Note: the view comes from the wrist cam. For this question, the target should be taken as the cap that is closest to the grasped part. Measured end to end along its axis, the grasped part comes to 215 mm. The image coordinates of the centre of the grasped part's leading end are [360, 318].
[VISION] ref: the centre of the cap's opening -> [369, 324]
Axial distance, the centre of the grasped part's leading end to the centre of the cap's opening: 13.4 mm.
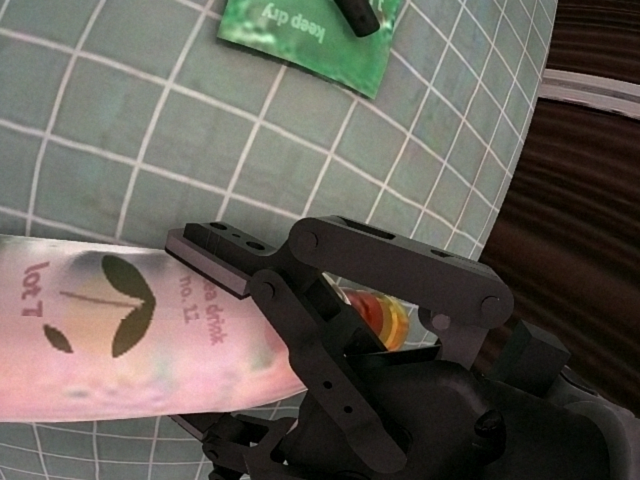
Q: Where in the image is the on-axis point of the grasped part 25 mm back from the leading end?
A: [331, 322]
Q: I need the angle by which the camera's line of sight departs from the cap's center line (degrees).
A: 40°
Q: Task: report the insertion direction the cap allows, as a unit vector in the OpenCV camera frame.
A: [0.74, 0.31, 0.60]
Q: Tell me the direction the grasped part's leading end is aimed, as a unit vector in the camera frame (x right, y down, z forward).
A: [0.71, 0.10, 0.69]
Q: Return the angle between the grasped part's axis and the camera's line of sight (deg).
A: 39°
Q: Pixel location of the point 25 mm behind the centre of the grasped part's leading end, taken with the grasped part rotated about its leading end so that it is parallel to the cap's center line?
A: [330, 312]
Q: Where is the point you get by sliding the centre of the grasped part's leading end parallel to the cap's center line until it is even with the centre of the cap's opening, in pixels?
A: [374, 321]
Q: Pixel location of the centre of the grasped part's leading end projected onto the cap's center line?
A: [355, 322]
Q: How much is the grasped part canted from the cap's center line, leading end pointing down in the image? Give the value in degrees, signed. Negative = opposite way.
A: -12
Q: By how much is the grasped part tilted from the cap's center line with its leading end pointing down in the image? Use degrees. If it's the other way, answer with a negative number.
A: -12
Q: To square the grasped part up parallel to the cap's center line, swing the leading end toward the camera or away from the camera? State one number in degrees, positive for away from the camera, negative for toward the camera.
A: -5
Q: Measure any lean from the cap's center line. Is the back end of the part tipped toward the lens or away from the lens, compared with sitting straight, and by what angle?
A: Toward the lens, 5°
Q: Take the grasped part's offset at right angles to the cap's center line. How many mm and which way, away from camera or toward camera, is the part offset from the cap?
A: 2.9 mm toward the camera.
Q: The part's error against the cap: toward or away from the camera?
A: Toward
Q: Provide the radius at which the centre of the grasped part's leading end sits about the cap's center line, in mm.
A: 3.9 mm
